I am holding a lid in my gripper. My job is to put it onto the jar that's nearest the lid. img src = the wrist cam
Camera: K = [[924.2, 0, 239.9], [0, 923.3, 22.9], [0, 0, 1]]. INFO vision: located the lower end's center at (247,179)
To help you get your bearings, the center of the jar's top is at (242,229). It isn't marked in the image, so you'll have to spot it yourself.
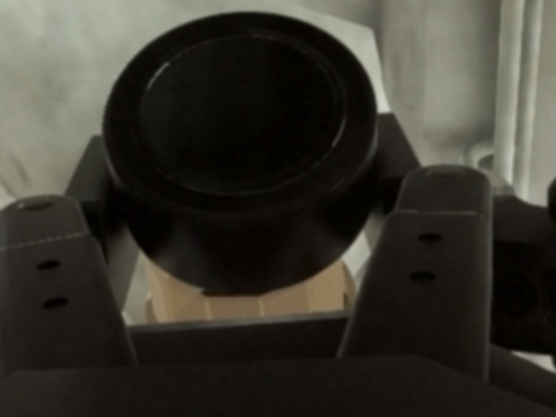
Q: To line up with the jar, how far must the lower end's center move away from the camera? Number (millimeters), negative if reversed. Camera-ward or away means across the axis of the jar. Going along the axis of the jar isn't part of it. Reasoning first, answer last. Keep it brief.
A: Lower end at (247,179), jar at (242,229)
Gap along the axis ≈ 17.3 mm
Pushed straight on, it lands at (255,255)
Its miss has a component of 27.8 px nearer to the camera
Scale that way ≈ 3.67 px/mm
Offset = 27.8 / 3.67 = 7.6 mm
Answer: 7.6
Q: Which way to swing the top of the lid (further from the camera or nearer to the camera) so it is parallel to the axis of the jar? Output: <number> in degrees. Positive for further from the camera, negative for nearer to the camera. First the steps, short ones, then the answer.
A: If it were straight, the lid would be seen about 52° from end-on
It's seen about 36° from end-on
Its top leans 52 - 36 = 16° nearer to the camera, so its lower end points further from the camera
Answer: 16
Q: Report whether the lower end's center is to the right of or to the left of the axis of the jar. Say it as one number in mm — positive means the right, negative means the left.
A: 1.9
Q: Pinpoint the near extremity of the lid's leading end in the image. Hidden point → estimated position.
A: (260,294)
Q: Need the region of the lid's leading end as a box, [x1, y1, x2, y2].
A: [121, 85, 374, 294]
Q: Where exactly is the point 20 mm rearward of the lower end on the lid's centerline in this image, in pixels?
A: (238,105)
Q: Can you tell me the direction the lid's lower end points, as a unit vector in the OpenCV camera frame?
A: [0.08, 0.71, 0.70]
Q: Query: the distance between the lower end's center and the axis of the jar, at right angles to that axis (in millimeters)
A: 7.8 mm
